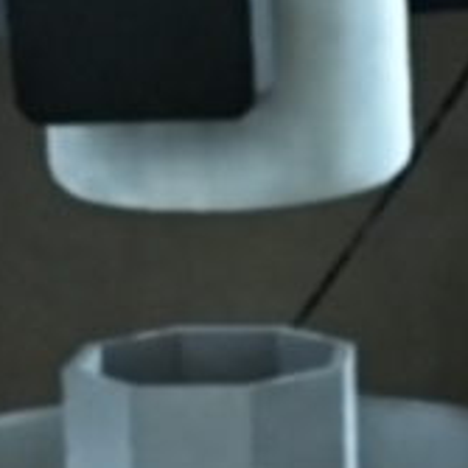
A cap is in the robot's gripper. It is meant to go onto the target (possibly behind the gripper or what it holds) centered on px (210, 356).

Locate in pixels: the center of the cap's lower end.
[232, 175]
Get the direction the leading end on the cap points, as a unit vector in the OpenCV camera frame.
[0.03, 0.97, 0.24]
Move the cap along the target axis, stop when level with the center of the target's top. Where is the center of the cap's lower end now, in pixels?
[238, 356]
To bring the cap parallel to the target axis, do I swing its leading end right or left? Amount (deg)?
1.0° left
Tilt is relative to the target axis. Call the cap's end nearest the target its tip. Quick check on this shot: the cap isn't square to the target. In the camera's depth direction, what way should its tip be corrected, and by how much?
Toward the camera, 4.0°
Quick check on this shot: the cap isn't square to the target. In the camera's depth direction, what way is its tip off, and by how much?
Away from the camera, 4.0°
